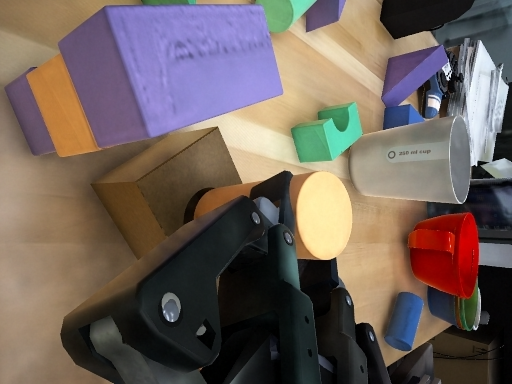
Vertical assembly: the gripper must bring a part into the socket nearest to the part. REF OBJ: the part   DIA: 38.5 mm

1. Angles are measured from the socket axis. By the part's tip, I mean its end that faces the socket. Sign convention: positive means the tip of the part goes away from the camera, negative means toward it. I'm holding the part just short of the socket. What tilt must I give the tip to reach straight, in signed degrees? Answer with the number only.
-7
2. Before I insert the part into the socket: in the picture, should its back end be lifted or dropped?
Dropped
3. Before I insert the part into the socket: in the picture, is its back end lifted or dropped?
Lifted
